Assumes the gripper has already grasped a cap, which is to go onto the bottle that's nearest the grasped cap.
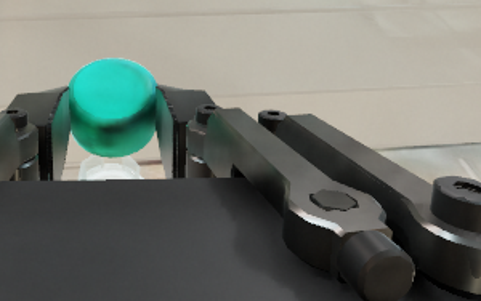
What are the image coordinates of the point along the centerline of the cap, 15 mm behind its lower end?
(113, 92)
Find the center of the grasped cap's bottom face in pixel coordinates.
(113, 120)
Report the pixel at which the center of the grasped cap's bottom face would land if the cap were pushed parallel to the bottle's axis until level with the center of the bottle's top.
(114, 168)
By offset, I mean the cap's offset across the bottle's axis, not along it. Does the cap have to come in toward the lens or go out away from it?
in
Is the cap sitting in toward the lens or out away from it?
out
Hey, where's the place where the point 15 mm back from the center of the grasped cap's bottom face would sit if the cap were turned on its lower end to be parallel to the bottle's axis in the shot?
(112, 91)
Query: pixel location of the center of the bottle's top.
(109, 174)
